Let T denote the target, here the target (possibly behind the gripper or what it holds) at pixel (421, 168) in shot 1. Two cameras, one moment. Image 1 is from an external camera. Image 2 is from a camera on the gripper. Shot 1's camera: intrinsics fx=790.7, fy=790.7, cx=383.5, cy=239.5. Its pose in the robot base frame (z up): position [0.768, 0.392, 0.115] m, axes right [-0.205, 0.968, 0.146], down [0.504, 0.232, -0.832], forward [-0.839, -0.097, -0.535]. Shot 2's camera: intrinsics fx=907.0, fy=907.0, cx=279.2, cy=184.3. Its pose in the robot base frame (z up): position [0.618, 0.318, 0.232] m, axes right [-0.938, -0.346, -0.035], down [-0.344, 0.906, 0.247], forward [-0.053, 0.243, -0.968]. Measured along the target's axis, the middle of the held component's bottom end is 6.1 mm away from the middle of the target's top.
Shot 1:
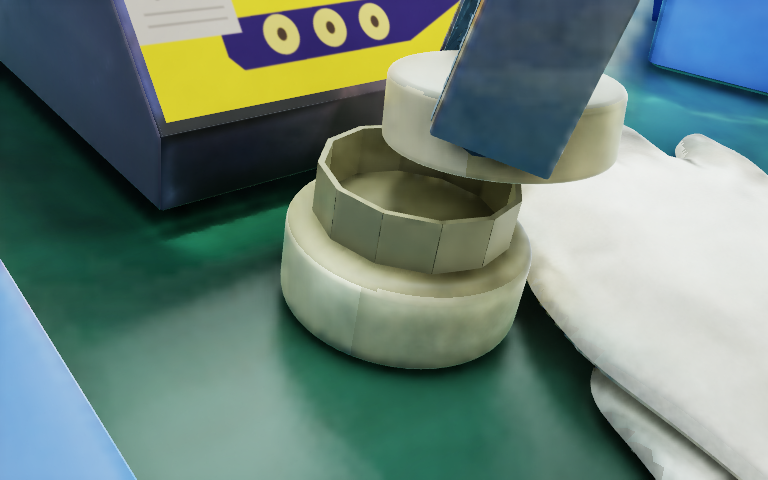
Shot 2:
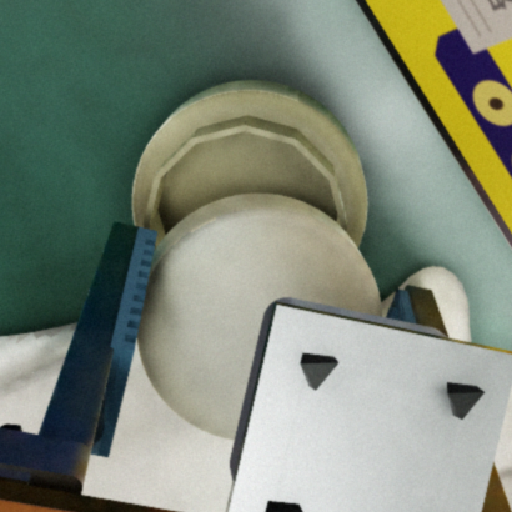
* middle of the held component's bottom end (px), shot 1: (497, 143)
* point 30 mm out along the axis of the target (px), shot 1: (447, 37)
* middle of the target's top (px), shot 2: (244, 225)
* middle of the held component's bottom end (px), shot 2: (255, 305)
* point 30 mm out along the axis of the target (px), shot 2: (233, 270)
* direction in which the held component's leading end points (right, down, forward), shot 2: [-0.10, -0.19, 0.98]
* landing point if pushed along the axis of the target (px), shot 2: (257, 296)
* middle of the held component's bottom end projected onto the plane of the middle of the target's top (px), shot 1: (491, 167)
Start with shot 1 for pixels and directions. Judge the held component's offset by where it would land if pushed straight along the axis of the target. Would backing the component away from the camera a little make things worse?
Yes
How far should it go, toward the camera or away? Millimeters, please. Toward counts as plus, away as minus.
+8.0 mm
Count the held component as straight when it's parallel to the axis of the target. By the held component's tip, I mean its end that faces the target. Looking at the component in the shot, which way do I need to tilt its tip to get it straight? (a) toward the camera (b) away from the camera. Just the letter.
b
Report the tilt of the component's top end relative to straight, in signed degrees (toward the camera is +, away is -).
-7°
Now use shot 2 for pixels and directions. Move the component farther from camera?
No
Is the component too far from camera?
Yes
